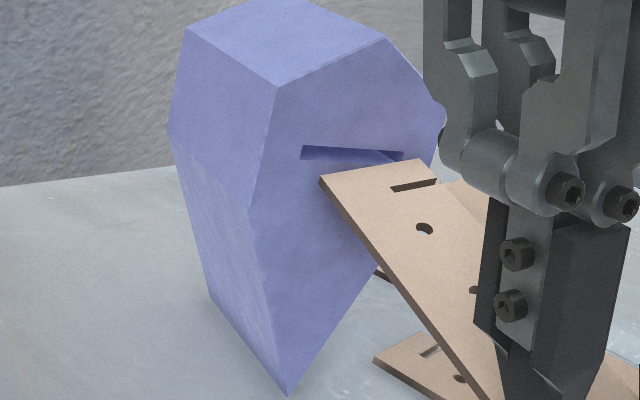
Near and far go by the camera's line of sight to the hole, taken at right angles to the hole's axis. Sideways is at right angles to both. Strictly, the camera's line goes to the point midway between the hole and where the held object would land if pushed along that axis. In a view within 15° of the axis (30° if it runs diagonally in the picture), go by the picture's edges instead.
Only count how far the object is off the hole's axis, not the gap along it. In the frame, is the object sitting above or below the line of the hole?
Below
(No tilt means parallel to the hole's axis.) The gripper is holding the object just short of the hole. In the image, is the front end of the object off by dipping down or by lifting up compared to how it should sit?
up
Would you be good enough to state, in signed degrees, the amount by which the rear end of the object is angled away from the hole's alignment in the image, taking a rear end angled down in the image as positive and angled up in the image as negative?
+12°
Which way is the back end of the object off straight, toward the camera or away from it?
Away from the camera, by 9°.
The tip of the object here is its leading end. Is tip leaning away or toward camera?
toward
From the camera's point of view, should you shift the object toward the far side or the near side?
The near side
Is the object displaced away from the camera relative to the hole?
Yes
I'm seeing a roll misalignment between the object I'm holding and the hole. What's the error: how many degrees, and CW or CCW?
12° CCW
